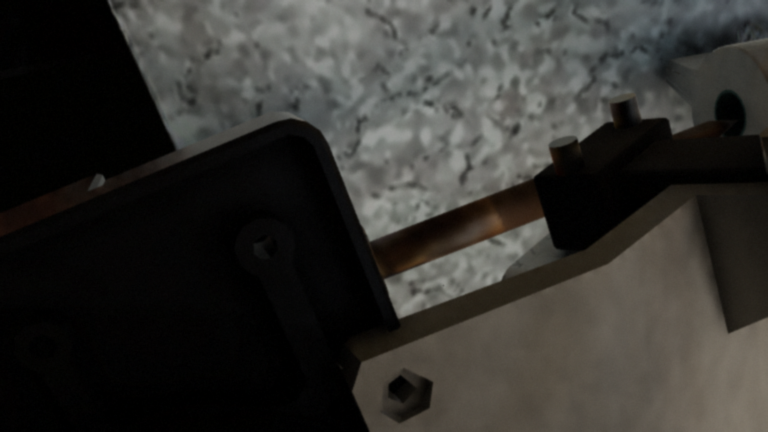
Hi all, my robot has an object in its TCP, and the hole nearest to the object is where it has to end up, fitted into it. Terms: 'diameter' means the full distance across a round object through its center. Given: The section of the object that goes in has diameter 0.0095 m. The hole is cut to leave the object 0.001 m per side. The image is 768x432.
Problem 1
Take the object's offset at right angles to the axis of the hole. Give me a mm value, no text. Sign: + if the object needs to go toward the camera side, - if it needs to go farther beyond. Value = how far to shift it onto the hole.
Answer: -5
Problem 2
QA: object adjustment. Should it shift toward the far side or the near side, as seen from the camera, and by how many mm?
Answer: Far side, 5 mm
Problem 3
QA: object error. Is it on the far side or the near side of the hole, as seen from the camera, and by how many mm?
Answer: Near side, 5 mm
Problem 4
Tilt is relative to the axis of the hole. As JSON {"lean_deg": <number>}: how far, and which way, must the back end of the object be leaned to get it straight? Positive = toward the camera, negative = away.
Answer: {"lean_deg": 3}
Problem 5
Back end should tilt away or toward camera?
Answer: toward
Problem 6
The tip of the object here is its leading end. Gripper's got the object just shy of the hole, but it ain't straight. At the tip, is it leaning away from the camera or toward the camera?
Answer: Toward
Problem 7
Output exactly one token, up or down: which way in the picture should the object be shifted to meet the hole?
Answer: up
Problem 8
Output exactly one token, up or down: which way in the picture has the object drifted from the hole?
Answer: down
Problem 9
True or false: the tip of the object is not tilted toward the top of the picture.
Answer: False
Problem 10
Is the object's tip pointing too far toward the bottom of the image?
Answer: No
